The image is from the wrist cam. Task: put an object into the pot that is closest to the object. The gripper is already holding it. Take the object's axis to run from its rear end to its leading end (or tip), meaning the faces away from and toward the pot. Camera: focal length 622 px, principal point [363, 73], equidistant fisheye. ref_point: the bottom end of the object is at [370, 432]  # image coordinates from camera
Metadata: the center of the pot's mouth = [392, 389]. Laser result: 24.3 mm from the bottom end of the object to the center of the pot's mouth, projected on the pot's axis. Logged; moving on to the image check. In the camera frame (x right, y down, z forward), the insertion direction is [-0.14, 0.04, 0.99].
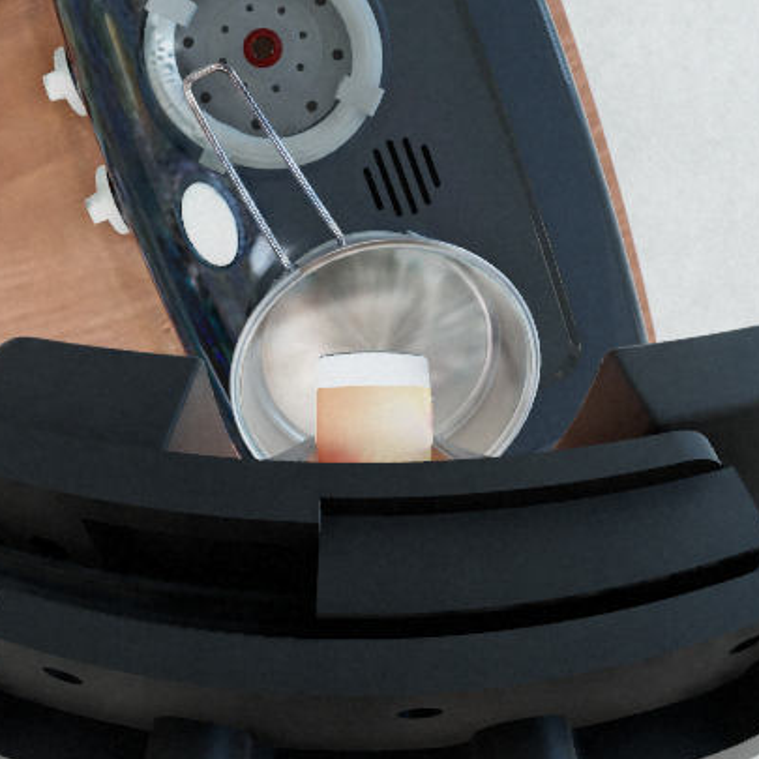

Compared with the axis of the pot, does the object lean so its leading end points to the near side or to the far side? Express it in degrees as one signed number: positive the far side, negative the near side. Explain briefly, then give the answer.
If it were straight, the object would be seen about 32° from end-on
It's seen about 42° from end-on
Its rear end leans 42 - 32 = 10° to the far side, so its leading end points to the near side
Answer: -10
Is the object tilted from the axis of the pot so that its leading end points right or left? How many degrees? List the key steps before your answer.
Leading end at [370, 432]
10 mm back along its center line: [371, 457]
If it were straight, that would be at [376, 451]
The difference has a component of 6.8 px left
At about 3.9 px/mm, that's 6.8 / 3.9 = 1.7 mm
Its rear end leans asin(1.7 / 10) = 10° that way, so its leading end points right
Answer: right, 10°
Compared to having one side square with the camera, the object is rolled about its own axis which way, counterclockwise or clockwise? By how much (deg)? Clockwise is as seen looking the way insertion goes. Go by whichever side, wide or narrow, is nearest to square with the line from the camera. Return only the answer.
clockwise, 2°
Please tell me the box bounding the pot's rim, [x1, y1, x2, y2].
[240, 247, 531, 506]
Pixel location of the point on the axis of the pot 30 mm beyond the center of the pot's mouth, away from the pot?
[413, 437]
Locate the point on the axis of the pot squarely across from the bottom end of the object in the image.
[409, 427]
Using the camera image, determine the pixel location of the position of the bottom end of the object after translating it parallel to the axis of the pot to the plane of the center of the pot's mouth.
[358, 394]
